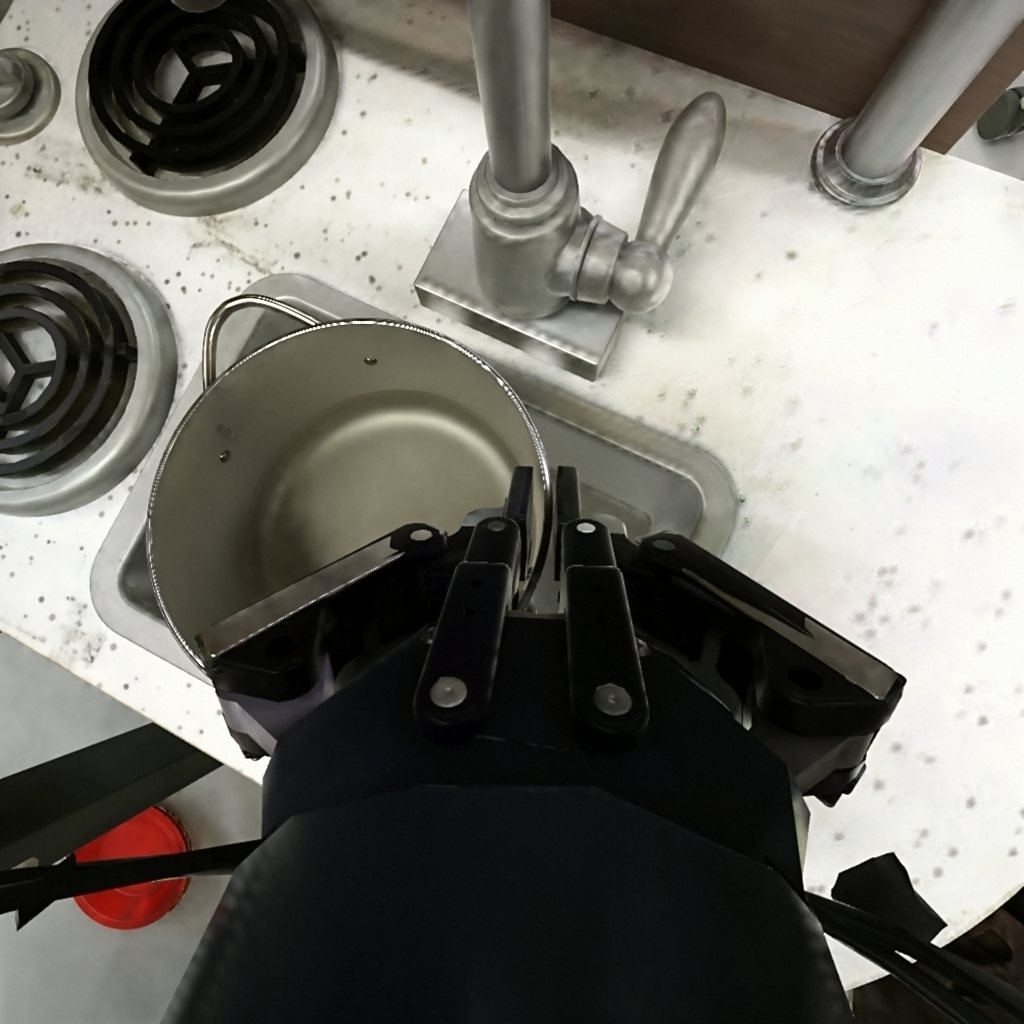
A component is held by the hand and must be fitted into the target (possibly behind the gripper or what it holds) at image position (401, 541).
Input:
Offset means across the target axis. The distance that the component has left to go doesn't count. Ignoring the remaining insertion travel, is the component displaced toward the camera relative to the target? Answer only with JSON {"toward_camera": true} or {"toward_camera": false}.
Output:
{"toward_camera": true}
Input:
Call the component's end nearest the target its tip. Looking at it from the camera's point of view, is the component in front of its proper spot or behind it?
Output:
front
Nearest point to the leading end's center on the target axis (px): (395, 540)
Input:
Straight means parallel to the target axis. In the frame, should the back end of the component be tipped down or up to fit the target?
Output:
down
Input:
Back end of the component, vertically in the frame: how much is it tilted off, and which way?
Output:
4°, up
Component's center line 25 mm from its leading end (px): (381, 524)
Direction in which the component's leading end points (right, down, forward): [0.07, 0.19, 0.98]
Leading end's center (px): (399, 534)
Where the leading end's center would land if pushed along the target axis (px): (404, 535)
